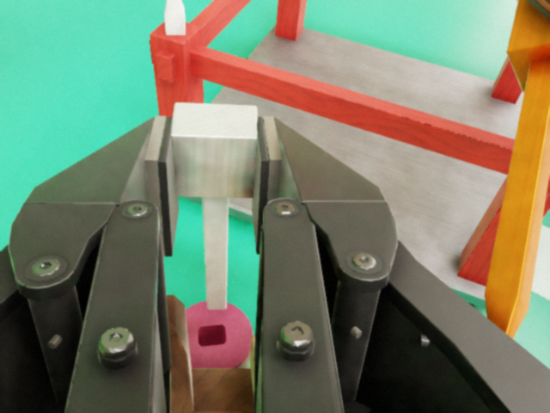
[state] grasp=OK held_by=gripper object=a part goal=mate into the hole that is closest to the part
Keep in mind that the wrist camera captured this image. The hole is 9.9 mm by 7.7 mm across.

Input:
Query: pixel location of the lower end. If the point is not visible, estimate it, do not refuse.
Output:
(216, 306)
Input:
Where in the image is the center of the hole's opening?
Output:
(212, 335)
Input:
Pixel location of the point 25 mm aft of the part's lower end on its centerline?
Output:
(216, 267)
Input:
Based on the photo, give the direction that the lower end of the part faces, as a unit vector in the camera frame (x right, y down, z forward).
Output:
[-0.08, 0.66, 0.75]
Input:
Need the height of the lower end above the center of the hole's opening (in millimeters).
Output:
5.7 mm
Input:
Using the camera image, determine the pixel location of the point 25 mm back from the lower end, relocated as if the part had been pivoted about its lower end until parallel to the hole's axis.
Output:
(216, 267)
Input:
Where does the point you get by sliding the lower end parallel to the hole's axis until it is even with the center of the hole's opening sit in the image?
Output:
(216, 314)
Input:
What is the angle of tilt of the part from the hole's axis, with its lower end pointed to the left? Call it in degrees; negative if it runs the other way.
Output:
0.1
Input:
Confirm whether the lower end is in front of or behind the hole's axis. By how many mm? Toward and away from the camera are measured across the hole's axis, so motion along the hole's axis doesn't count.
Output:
Behind, 8.2 mm
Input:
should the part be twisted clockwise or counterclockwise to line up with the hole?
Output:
counterclockwise
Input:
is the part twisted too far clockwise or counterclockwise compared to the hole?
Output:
clockwise
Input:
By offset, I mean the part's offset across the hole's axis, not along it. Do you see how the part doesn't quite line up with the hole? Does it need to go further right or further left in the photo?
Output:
It needs to go further left.
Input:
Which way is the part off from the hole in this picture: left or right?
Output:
right
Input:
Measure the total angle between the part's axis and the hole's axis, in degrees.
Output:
0.1 deg
